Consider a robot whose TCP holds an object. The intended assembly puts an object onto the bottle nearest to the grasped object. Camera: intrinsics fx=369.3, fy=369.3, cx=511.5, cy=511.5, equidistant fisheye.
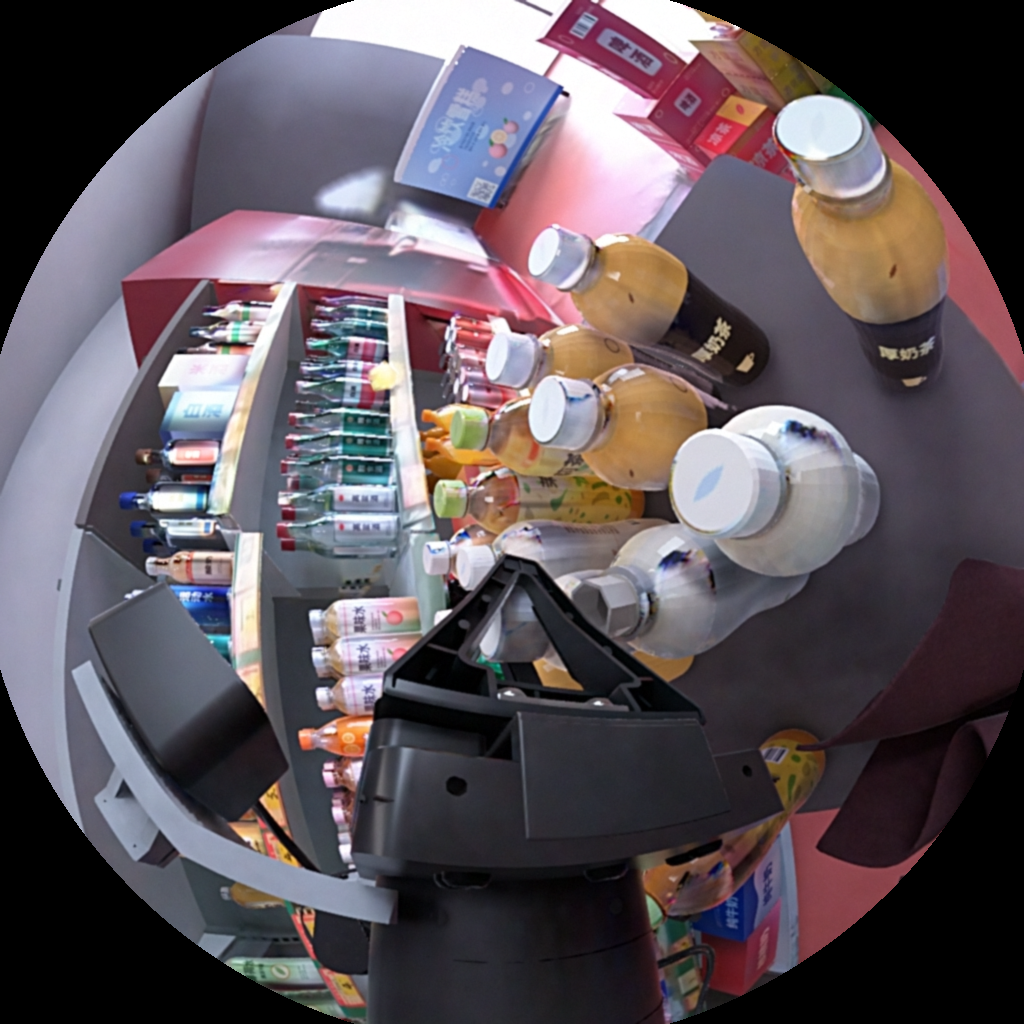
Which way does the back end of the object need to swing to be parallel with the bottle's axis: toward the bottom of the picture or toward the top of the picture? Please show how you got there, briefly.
Leading end at [534, 619]
10 mm back along its center line: [509, 619]
If it were straight, that would be at [510, 623]
The difference has a component of 4.1 px toward the top of the picture
At about 2.76 px/mm, that's 4.1 / 2.76 = 1.5 mm
Its back end leans asin(1.5 / 10) = 9° that way, so its leading end points toward the bottom of the picture
Answer: Down
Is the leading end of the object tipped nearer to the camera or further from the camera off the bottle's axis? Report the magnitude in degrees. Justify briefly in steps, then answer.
If it were straight, the object would be seen about 58° from end-on
It's seen about 65° from end-on
Its back end leans 65 - 58 = 7° further from the camera, so its leading end points nearer to the camera
Answer: Nearer, 7°
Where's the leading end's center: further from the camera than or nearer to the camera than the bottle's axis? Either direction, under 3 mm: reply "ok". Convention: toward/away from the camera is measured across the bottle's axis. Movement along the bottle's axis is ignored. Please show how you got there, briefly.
Leading end at [534, 619], bottle at [588, 610]
Gap along the axis ≈ 23.2 mm
Pushed straight on, it lands at [582, 611]
Its miss has a component of 6.3 px further from the camera
Scale that way ≈ 1.6 px/mm
Offset = 6.3 / 1.6 = 3.9 mm
Answer: Further
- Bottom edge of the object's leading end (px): [535, 661]
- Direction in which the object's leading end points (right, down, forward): [0.93, 0.12, 0.36]
